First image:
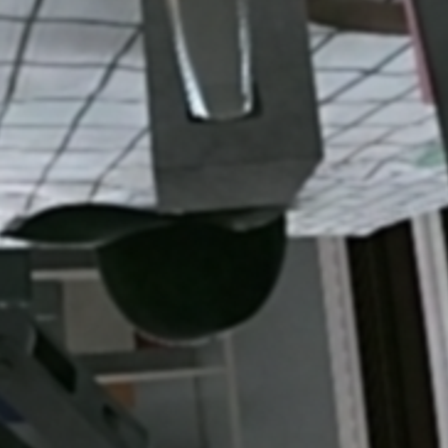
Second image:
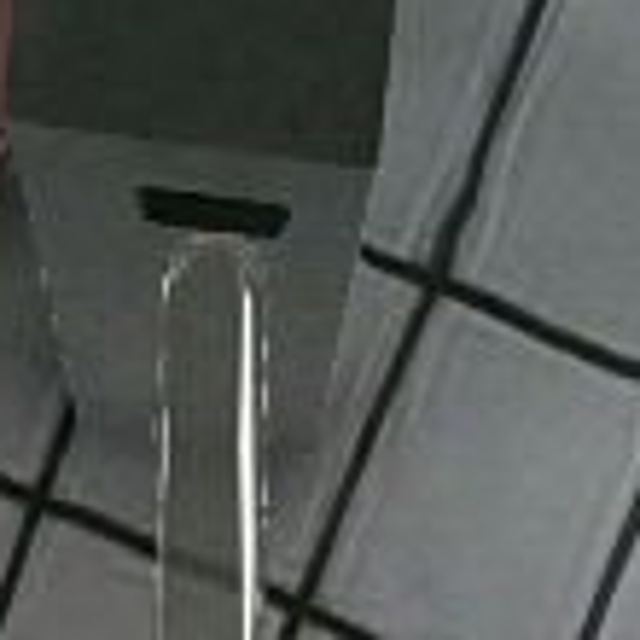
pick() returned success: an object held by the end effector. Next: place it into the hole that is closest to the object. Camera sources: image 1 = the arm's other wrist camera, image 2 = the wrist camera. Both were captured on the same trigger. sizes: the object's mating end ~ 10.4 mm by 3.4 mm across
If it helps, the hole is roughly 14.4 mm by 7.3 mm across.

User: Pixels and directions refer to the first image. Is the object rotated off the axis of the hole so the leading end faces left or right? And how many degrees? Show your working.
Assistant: Leading end at (223, 112)
50 mm back along its center line: (209, 9)
If it were straight, that would be at (241, 11)
The difference has a component of 32.0 px left
At about 7.66 px/mm, that's 32.0 / 7.66 = 4.2 mm
Its back end leans asin(4.2 / 50) = 5° that way, so its leading end points right
=> Right, 5 deg
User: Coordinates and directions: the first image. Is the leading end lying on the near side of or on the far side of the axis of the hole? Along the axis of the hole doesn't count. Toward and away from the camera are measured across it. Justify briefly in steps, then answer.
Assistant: The first image: leading end at (223, 112), hole at (224, 101)
The second image: leading end at (215, 237), hole at (211, 213)
Let g be the gap along the axis, d the offset away from the first image's camera, and s the offset to the right in the first image
s ≈ 0.2 mm
In the first image it looks -2.0 mm out along the axis: 0.28 g + 0.96 d = -2.0
In the second image it looks 1.9 mm out along the axis: 0.91 g + 0.39 d - 0.09 s = 1.9
Solving: g = 3.4 mm, d = -3.1 mm
=> Near side
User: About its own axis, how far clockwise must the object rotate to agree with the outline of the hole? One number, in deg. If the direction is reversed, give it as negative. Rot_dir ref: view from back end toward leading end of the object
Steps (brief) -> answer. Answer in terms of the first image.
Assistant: Across its leading end, its midline runs from (202, 114) to (243, 111)
Matched to the hole, that would run from (202, 114) to (243, 110)
So it's rolled about 1° clockwise
=> -1
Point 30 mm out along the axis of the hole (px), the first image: (233, 49)
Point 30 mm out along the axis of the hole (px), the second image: (180, 541)
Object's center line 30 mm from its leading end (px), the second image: (209, 573)
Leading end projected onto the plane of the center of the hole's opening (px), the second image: (218, 199)
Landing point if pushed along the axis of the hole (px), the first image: (222, 117)
